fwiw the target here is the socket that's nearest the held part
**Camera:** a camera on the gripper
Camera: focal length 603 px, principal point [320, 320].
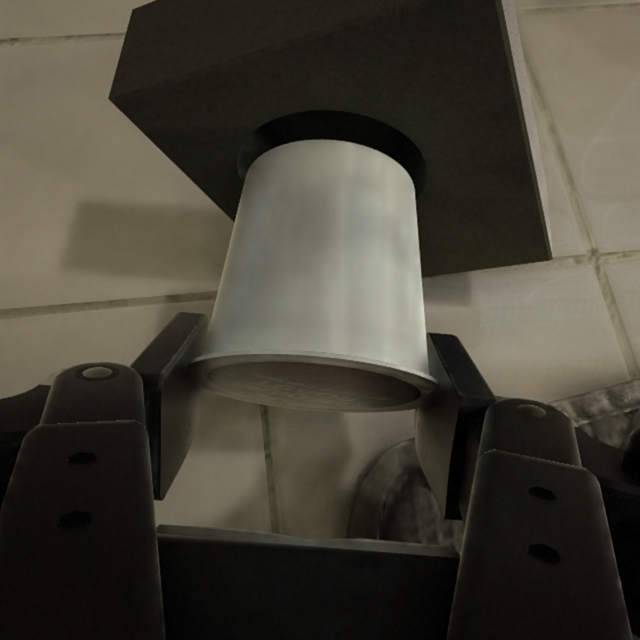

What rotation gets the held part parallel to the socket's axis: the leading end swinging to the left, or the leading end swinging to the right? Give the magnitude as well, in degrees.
0°
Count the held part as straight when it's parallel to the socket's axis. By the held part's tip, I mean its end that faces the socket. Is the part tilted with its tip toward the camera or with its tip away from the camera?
It's tilted 5° with its tip toward the camera.
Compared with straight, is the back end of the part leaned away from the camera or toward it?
Away from the camera
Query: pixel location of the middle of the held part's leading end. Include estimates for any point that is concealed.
[330, 185]
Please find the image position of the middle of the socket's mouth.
[331, 176]
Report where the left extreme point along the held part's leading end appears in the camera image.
[246, 178]
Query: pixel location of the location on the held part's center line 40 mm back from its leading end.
[315, 364]
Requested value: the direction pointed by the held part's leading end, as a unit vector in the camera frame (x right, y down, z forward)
[0.08, -0.95, 0.31]
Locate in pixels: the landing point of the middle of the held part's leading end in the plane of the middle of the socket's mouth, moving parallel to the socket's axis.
[331, 175]
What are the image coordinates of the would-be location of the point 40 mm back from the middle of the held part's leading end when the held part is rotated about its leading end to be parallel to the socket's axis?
[316, 360]
